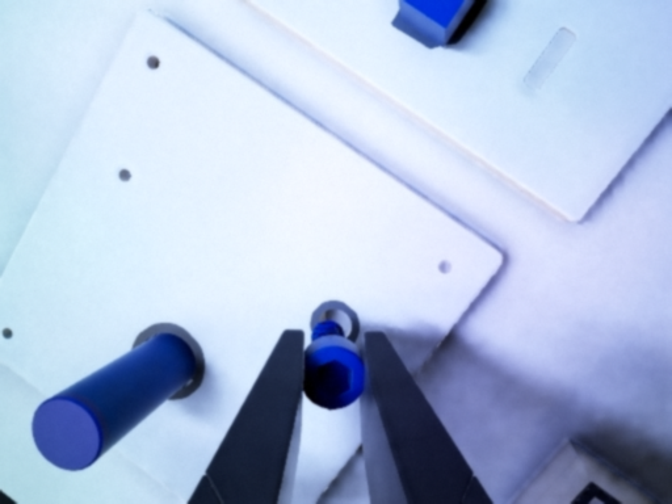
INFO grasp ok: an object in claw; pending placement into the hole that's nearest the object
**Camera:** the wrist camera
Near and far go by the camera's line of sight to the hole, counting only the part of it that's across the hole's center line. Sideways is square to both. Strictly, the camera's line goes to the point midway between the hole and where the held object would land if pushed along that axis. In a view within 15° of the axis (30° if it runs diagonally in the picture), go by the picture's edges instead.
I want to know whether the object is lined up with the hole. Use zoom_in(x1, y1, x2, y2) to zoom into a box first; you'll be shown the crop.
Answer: zoom_in(250, 240, 390, 380)
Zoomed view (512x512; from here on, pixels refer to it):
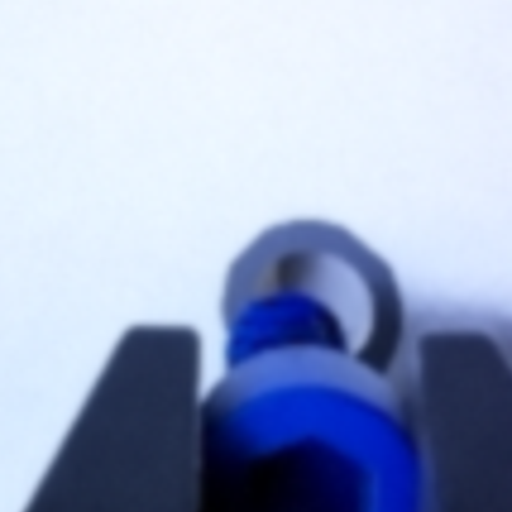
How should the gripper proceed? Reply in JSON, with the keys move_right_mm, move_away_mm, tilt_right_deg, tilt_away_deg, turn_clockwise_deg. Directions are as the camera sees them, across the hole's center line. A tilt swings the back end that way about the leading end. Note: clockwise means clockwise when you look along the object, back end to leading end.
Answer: {"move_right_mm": 0.1, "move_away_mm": -0.4, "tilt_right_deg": -10, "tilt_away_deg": 8, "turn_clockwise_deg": 0}
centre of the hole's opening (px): x=311, y=311
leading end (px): x=286, y=349
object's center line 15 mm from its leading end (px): x=295, y=421
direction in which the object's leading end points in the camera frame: [-0.05, -0.12, 0.99]
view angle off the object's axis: 16 degrees
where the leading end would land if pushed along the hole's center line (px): x=307, y=314
